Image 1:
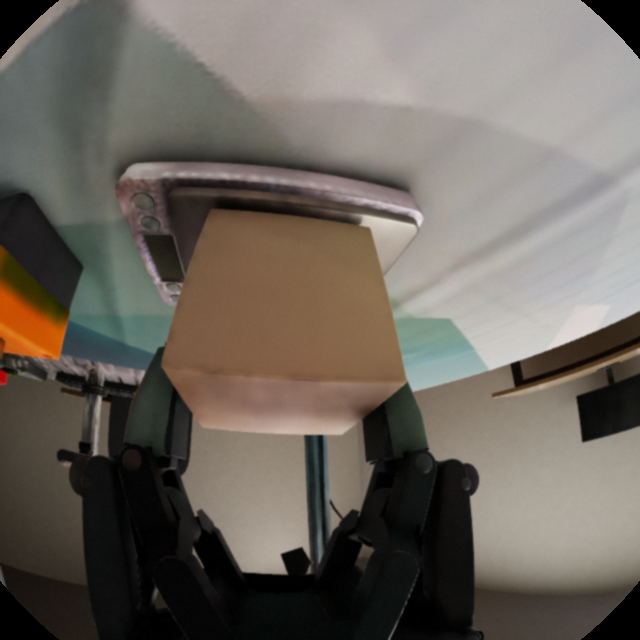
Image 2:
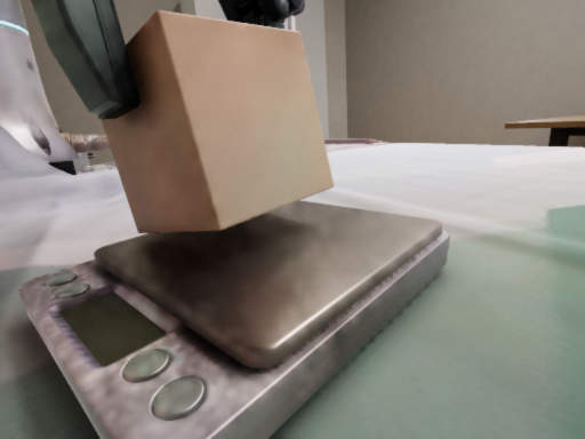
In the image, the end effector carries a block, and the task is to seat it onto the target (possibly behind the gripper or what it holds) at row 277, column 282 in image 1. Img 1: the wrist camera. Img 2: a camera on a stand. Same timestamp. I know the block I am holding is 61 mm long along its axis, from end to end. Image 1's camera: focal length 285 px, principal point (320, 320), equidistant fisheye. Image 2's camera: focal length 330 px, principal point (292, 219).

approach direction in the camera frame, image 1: [-0.04, -0.92, 0.40]
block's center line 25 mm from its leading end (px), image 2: (220, 150)
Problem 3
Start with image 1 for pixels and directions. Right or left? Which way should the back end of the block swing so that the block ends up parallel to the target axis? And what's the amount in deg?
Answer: 1° right
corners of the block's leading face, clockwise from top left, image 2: (137, 233), (244, 199), (335, 187), (220, 231)
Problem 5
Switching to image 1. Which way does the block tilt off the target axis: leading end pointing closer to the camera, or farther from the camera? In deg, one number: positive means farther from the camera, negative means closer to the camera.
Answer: 11
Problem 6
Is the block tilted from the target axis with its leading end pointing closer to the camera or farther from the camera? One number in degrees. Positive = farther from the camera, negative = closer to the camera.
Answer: 11
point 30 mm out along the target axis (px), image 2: (262, 157)
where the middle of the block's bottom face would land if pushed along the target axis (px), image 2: (238, 229)
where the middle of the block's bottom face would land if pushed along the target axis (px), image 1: (283, 256)
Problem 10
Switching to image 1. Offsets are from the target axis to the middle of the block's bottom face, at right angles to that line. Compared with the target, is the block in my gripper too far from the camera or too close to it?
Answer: It's too close to the camera.
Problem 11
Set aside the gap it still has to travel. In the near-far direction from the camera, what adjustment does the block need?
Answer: Move it farther from the camera.
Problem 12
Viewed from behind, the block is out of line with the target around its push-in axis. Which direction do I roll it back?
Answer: Clockwise
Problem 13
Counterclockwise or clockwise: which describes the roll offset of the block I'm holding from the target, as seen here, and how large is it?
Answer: Counterclockwise, 2°.
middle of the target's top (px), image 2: (269, 234)
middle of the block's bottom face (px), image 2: (236, 210)
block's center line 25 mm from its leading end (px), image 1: (280, 320)
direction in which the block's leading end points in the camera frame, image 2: [0.23, 0.96, 0.18]
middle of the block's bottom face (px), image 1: (282, 272)
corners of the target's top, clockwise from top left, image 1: (161, 193), (425, 226), (347, 322), (196, 313)
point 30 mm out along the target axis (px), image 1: (281, 334)
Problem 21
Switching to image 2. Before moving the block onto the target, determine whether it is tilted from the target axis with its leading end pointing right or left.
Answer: right
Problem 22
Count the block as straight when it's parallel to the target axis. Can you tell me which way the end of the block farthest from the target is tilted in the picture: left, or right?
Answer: Left
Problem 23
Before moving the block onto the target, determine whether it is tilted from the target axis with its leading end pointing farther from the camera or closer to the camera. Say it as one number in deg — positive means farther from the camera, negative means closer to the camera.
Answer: -7
